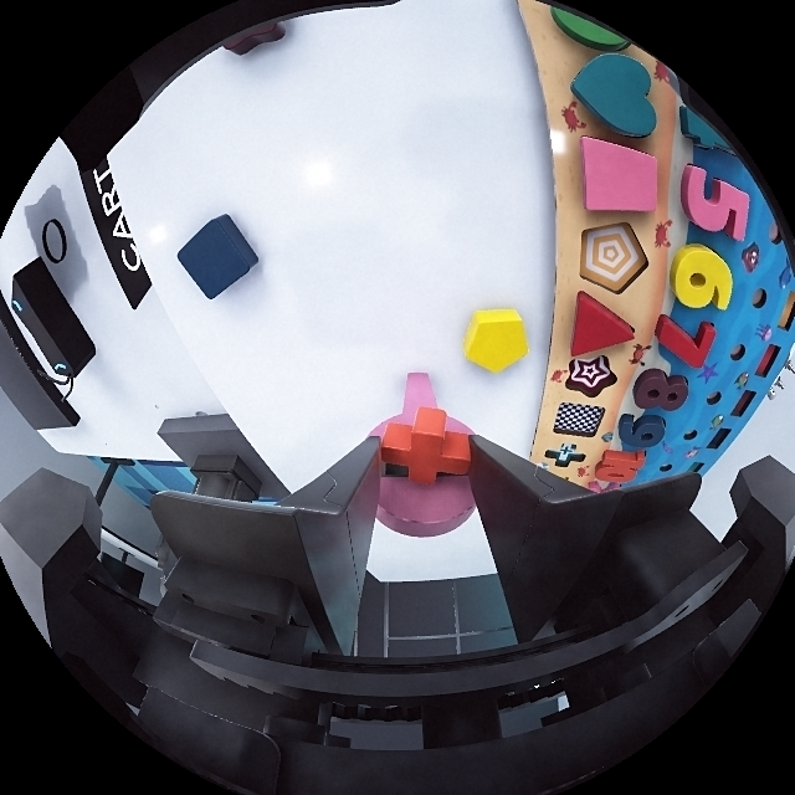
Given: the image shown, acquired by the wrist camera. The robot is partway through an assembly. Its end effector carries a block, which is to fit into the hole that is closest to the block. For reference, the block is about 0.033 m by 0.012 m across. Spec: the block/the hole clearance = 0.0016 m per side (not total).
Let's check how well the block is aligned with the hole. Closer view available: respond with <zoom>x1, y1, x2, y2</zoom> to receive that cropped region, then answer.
<zoom>320, 400, 470, 550</zoom>
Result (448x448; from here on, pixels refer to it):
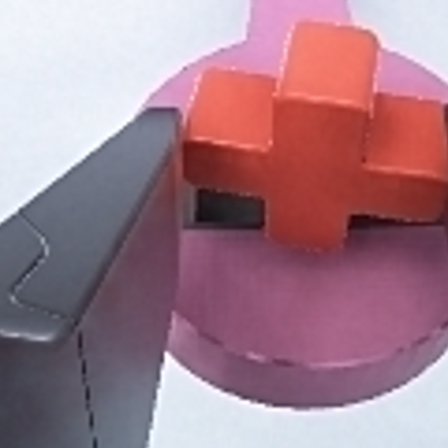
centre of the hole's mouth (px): [313, 178]
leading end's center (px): [308, 212]
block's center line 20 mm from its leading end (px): [320, 129]
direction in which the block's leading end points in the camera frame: [-0.01, 0.71, 0.70]
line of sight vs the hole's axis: 34°
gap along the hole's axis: 4.4 mm
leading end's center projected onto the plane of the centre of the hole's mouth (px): [306, 228]

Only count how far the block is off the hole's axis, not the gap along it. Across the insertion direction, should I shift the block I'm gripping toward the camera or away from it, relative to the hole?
I should shift it away from the camera.

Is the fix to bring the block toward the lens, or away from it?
Away from the lens, 8.8 mm.

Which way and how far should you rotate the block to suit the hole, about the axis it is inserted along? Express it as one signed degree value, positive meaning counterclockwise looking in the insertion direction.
+12°

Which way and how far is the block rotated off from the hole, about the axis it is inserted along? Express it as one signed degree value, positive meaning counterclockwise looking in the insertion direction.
-12°

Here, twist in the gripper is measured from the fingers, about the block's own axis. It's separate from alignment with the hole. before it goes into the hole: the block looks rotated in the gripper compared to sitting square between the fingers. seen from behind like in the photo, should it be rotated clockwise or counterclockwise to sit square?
counterclockwise

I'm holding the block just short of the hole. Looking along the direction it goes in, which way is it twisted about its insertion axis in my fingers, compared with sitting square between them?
Clockwise
